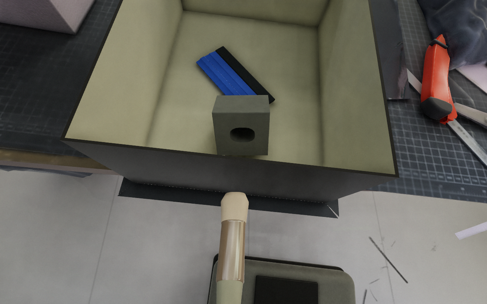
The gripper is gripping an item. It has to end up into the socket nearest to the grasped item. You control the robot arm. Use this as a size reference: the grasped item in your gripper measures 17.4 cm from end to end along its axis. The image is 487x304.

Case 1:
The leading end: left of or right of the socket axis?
Left
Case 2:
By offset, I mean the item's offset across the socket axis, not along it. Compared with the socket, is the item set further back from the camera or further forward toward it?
Further forward
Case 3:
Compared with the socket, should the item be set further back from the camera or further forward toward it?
Further back
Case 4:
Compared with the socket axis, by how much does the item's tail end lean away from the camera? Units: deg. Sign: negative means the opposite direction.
-1
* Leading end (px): [235, 195]
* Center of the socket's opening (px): [242, 135]
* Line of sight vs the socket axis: 35°
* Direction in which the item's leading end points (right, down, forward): [0.02, -0.62, 0.79]
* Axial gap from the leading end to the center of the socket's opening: 72.6 mm
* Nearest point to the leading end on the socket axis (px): [237, 202]
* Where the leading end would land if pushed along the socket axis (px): [240, 128]
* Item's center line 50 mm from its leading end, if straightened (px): [227, 287]
